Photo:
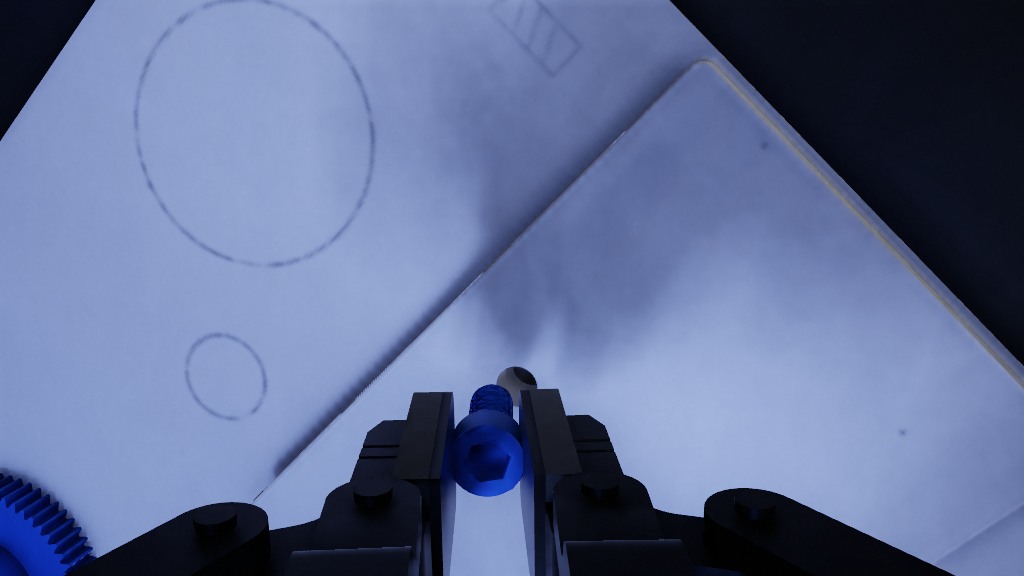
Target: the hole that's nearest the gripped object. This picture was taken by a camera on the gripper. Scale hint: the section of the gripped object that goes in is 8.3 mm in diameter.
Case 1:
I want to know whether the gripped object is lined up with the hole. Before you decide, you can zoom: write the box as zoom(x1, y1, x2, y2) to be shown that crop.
zoom(390, 310, 600, 520)
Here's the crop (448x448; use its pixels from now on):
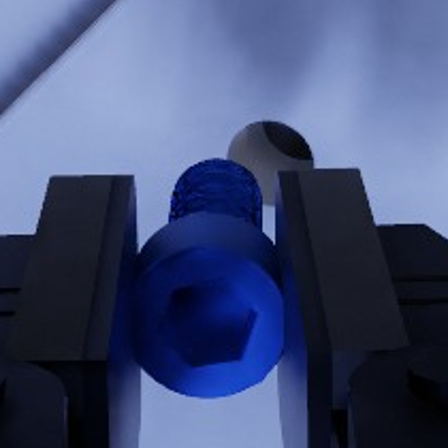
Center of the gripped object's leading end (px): [217, 199]
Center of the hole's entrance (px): [270, 164]
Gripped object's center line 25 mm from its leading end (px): [207, 308]
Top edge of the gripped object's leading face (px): [216, 156]
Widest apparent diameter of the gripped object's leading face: 91 px
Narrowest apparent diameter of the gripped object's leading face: 84 px
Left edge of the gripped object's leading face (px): [171, 199]
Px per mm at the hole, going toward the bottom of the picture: 9.3
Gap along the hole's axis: 18.1 mm
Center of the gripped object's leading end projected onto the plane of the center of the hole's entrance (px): [265, 136]
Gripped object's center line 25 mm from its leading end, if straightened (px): [131, 309]

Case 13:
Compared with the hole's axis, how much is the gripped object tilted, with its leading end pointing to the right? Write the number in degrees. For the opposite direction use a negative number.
-14

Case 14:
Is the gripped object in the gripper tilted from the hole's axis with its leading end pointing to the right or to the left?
Left

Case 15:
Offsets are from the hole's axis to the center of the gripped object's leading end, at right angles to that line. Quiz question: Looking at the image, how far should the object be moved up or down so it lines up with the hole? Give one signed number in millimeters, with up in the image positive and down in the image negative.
-2.9 mm

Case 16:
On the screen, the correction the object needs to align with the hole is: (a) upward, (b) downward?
(b) downward

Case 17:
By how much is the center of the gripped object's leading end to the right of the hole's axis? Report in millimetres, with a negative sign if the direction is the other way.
-0.5
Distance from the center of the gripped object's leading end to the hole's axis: 3.0 mm
